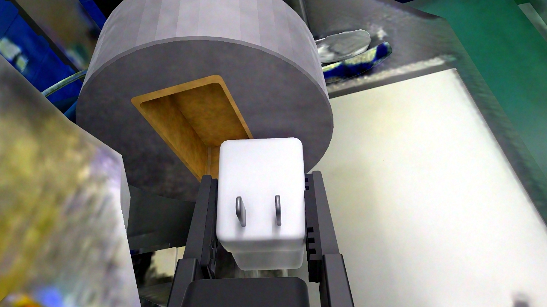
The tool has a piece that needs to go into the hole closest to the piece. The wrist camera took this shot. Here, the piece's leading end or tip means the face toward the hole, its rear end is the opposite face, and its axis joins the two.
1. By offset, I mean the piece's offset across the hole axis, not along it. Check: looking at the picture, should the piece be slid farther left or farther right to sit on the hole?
Farther left
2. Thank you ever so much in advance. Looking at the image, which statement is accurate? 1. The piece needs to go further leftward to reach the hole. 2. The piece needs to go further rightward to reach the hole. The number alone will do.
1
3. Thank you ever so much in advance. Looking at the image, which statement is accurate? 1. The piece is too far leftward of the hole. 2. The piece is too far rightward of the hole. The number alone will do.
2
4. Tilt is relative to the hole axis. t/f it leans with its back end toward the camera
false
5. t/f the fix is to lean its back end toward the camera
true
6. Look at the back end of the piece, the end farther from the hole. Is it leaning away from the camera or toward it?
Away
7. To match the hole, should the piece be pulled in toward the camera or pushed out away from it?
Pulled in
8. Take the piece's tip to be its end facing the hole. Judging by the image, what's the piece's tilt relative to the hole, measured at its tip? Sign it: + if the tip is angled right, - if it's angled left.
2°
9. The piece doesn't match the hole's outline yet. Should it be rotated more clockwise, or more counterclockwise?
It should be rotated more counterclockwise.
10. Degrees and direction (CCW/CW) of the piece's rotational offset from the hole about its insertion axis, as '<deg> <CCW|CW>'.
13 CW
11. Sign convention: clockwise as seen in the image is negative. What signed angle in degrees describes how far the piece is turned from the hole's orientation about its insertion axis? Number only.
-13
